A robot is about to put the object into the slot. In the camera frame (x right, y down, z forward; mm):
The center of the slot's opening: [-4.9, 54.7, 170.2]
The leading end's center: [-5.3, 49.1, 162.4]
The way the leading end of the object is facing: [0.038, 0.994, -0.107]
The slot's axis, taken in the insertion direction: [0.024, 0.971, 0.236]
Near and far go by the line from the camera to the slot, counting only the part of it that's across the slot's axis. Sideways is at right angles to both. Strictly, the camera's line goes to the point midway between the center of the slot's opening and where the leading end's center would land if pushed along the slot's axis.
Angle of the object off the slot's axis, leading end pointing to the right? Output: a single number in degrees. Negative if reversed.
0.0

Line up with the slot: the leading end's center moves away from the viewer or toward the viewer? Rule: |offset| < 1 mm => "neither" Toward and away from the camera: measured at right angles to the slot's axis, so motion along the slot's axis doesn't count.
away

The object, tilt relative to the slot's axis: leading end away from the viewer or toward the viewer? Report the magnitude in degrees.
toward, 19.8 deg
